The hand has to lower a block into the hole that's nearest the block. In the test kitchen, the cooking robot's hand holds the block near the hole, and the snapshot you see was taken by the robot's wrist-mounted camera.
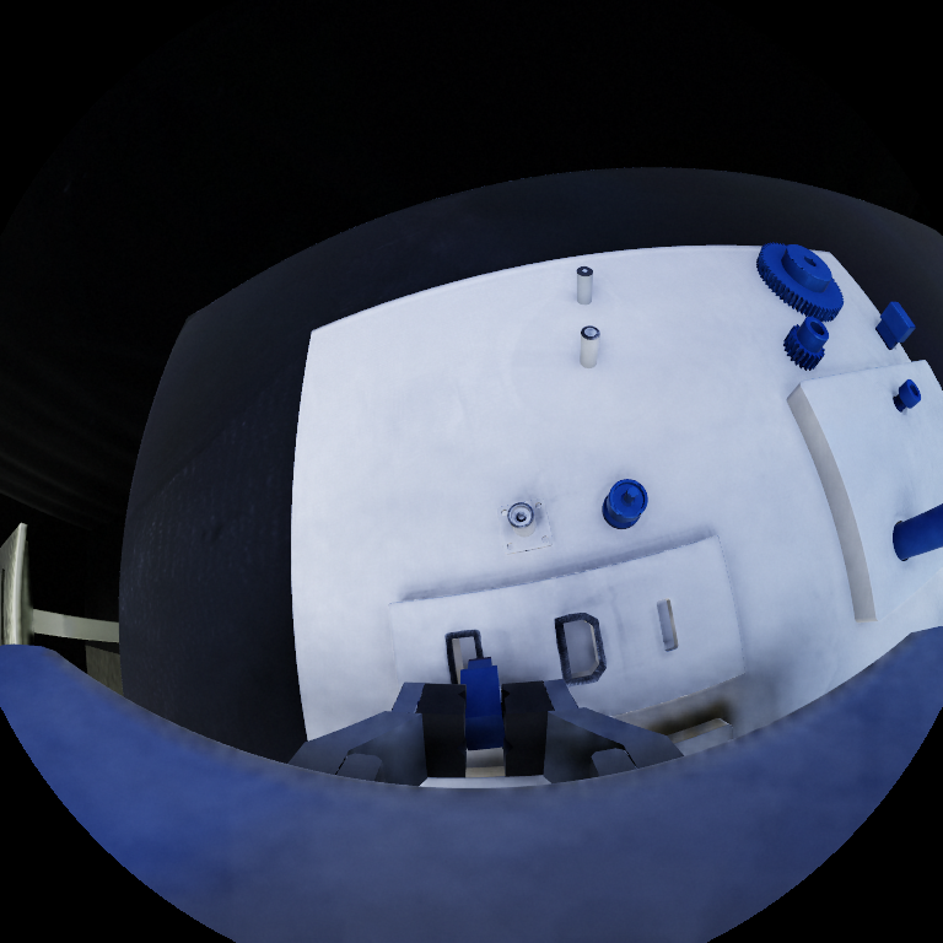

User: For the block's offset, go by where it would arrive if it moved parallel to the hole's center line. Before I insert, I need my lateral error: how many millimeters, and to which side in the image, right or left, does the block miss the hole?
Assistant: 8 mm, right

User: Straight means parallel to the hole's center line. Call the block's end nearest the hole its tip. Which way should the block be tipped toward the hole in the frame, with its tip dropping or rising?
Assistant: dropping

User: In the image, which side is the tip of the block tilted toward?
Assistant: Left

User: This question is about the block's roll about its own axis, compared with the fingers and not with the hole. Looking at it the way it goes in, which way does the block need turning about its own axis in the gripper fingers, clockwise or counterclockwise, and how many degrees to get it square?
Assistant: 7° clockwise

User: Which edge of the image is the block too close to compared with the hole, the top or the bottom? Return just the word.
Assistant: bottom

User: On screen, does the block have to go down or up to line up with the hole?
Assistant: Up
